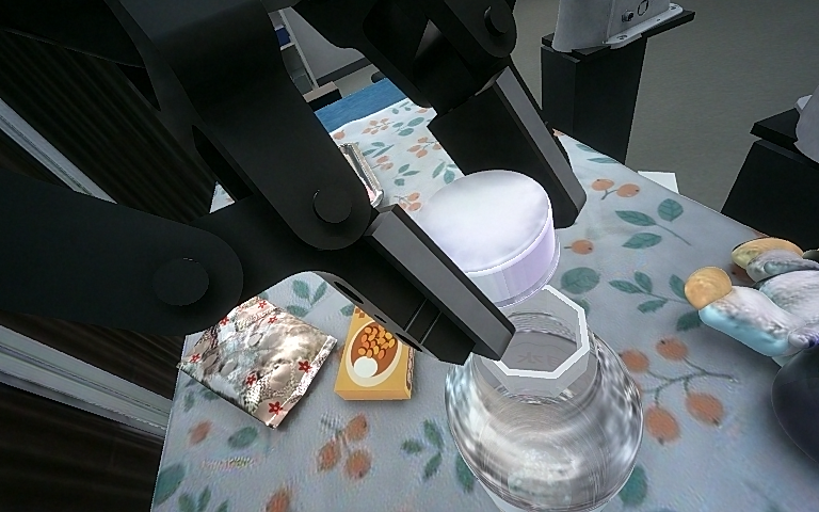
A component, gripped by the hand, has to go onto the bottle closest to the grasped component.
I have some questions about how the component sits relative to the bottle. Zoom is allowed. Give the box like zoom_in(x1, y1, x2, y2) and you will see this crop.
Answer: zoom_in(420, 200, 670, 450)
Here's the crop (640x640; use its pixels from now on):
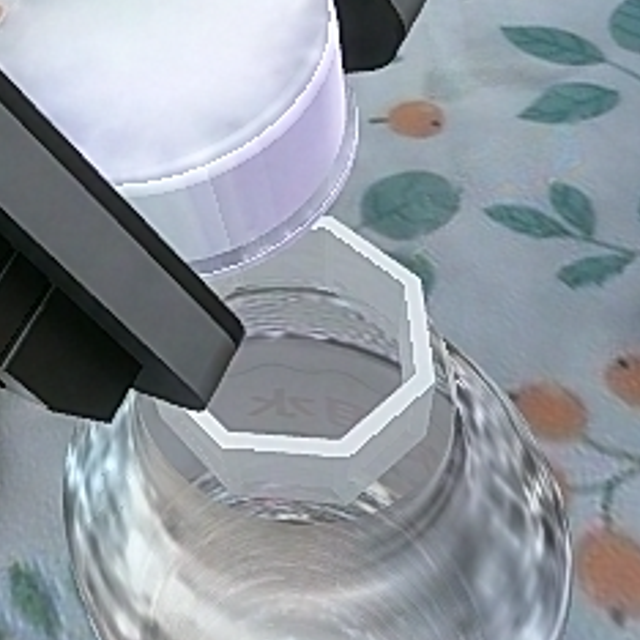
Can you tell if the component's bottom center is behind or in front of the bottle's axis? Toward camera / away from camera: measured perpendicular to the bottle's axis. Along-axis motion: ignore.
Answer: Behind
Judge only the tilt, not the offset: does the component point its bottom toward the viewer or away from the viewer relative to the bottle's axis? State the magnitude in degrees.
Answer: Away, 3°
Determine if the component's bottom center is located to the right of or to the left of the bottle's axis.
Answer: Left
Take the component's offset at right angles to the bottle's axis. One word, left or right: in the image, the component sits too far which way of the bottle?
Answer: left
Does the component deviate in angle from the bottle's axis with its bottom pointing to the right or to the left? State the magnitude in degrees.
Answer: Right, 6°
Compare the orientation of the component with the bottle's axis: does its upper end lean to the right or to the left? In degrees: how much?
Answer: Left, 6°
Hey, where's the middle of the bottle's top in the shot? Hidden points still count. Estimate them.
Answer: (279, 322)
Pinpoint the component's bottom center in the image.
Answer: (175, 139)
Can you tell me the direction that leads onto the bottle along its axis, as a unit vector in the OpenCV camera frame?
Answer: [0.29, 0.66, 0.69]
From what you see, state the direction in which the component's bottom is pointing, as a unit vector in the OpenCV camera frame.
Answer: [0.39, 0.60, 0.70]
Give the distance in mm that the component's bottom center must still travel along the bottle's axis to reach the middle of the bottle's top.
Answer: 12.3 mm
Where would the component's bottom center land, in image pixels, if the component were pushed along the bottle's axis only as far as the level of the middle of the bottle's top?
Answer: (190, 218)
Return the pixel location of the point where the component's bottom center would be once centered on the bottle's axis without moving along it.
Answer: (273, 244)
